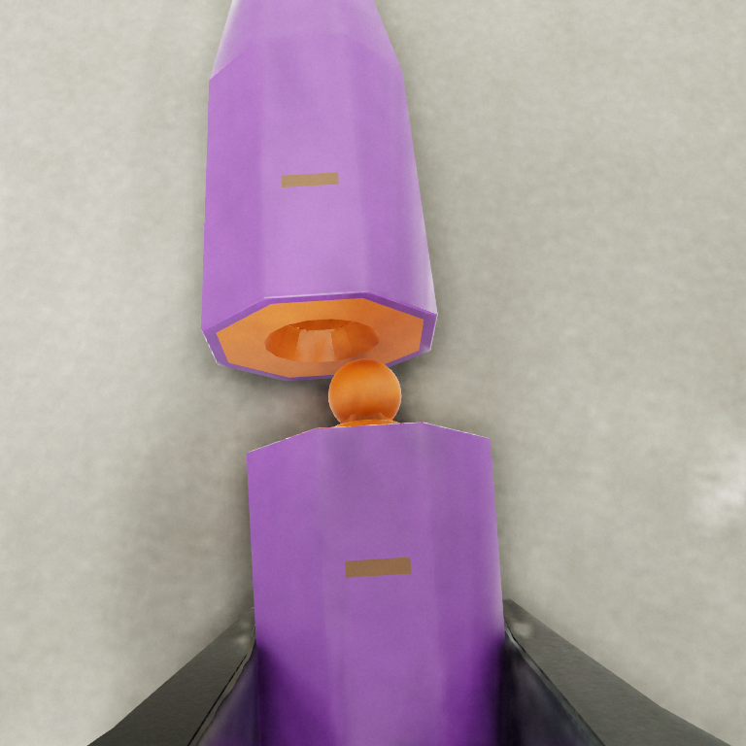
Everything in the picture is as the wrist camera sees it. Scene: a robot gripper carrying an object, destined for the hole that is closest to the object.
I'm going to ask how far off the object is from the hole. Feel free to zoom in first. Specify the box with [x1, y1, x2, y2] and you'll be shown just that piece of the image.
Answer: [160, 300, 560, 700]
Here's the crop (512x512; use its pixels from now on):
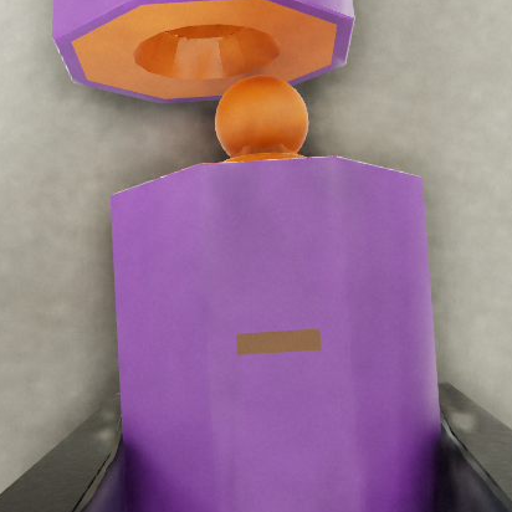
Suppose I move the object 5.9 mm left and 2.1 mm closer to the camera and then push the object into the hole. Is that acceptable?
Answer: Yes. It's already straight, so go ahead.
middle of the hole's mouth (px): [207, 52]
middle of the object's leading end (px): [259, 78]
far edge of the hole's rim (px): [210, 76]
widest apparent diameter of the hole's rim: 140 px
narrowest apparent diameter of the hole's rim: 50 px
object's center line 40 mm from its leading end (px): [280, 427]
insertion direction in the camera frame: [-0.07, -0.94, 0.32]
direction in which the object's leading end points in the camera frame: [-0.06, -0.94, 0.33]
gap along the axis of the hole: 2.9 mm
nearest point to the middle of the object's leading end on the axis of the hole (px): [208, 75]
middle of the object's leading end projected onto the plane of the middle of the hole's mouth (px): [257, 55]
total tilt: 1 degree
